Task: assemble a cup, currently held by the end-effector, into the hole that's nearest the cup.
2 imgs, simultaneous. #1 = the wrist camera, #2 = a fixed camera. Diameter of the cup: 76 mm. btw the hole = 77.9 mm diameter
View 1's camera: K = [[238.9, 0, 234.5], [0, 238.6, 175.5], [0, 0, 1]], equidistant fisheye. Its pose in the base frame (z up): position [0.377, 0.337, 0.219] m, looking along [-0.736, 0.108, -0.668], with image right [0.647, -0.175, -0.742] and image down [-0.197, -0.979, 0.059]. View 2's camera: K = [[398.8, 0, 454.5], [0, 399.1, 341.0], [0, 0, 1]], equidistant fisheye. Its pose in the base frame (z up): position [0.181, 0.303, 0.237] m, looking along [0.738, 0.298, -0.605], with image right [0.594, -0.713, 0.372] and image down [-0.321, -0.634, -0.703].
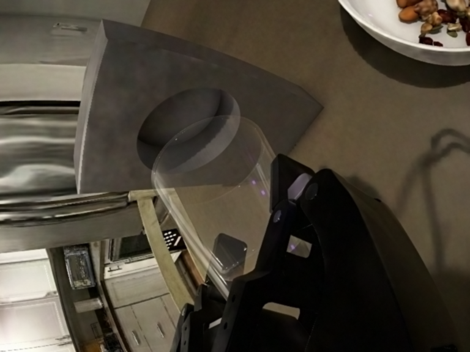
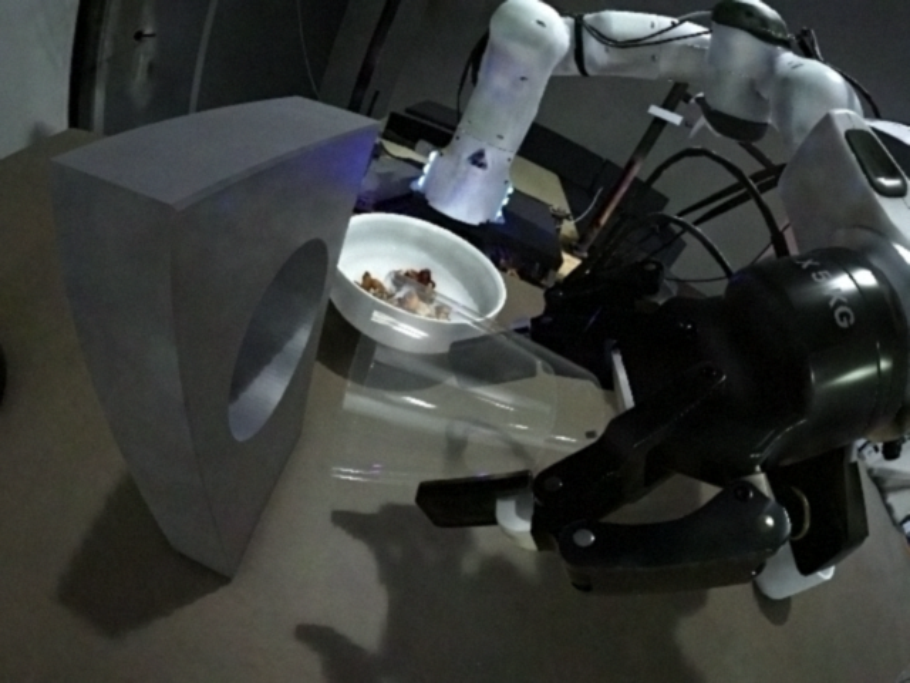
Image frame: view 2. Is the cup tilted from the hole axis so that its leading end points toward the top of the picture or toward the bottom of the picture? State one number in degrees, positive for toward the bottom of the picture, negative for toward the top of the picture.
5
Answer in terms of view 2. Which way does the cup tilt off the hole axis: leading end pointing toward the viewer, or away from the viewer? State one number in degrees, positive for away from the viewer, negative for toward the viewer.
1
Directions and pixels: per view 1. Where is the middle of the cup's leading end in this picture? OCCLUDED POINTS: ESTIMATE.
[211, 166]
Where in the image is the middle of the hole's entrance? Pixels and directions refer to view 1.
[191, 135]
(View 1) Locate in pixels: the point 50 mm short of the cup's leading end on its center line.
[250, 233]
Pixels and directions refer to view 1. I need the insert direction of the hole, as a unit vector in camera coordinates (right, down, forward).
[-0.49, -0.73, 0.47]
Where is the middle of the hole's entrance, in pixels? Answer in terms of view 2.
[282, 341]
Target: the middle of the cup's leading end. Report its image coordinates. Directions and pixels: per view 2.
[360, 372]
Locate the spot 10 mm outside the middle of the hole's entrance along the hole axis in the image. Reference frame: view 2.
[307, 351]
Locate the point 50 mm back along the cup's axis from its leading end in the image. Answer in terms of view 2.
[492, 411]
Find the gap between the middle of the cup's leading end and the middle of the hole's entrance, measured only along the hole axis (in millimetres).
31 mm
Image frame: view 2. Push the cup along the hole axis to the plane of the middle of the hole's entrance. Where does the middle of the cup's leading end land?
[283, 340]
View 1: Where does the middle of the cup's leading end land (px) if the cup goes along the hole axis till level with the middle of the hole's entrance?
[192, 134]
